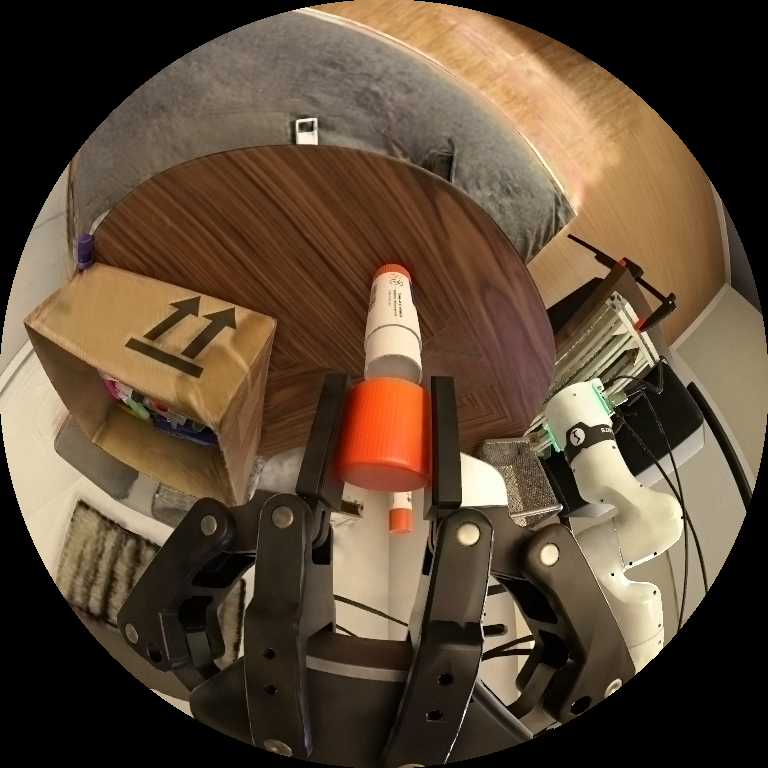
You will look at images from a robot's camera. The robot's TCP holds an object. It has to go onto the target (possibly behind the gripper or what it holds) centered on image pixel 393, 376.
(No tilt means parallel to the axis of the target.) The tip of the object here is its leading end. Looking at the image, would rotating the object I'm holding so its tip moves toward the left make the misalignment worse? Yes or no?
No
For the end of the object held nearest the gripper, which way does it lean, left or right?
left
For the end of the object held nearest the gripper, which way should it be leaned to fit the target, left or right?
right
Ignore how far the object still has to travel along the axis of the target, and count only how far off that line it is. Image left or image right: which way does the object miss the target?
Image left
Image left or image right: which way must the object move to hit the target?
Image right
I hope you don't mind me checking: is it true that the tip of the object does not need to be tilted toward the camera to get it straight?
Yes
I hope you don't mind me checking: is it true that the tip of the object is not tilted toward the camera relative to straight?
No
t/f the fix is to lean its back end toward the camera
true
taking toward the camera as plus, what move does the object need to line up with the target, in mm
-9.5 mm
